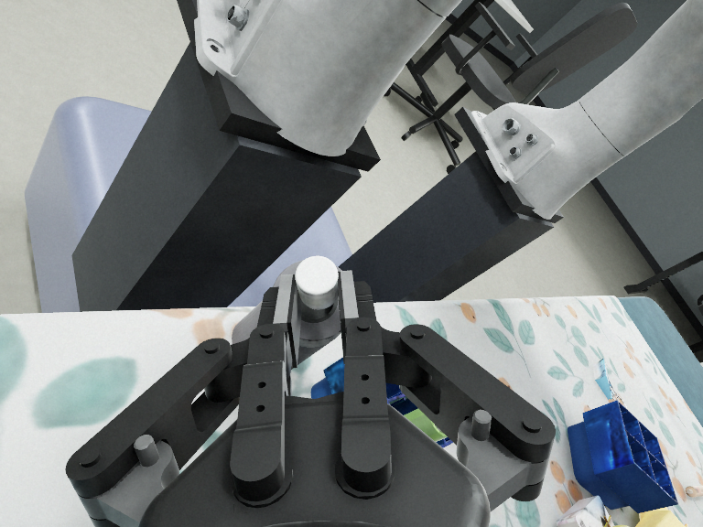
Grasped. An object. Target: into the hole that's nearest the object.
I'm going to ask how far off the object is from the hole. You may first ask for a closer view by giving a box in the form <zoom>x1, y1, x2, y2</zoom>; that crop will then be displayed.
<zoom>260, 240, 360, 340</zoom>
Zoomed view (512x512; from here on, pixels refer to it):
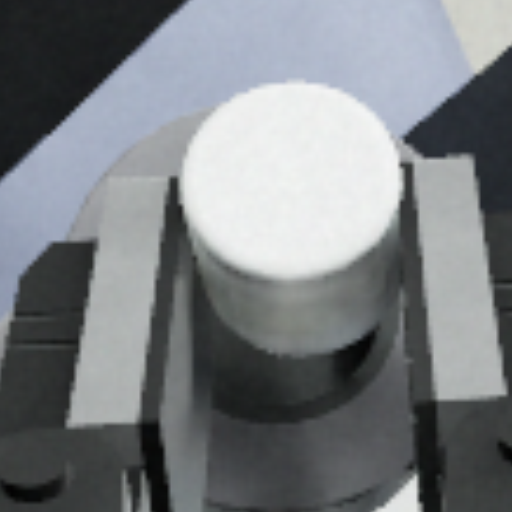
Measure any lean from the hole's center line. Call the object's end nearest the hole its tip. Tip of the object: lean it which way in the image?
Left
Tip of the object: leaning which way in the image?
Right
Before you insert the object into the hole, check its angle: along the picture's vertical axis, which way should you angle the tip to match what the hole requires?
Up
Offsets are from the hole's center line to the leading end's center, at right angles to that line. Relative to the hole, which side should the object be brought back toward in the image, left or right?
Left
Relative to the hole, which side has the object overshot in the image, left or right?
Right
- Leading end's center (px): (303, 262)
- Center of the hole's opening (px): (275, 299)
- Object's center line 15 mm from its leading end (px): (292, 192)
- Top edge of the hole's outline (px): (277, 196)
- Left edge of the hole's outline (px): (165, 295)
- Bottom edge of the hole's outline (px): (272, 405)
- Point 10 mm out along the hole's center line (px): (283, 271)
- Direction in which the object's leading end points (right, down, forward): [0.00, 0.44, 0.90]
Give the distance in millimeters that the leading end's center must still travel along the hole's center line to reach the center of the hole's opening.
Can't tell exactly when looking along the axis: probably 4 to 27 mm. A look from the side would help.
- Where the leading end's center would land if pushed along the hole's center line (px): (293, 294)
